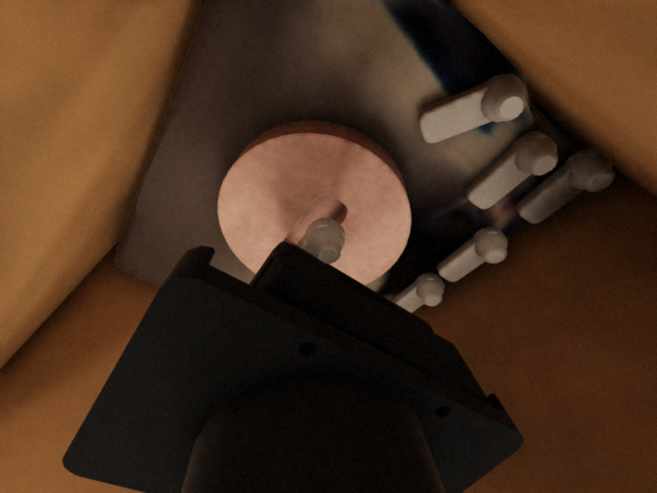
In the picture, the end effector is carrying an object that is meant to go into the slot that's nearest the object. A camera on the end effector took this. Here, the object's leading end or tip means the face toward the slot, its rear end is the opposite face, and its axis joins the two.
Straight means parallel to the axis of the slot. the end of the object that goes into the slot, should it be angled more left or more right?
right
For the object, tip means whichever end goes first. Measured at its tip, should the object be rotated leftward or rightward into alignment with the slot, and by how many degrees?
Rightward, 10°
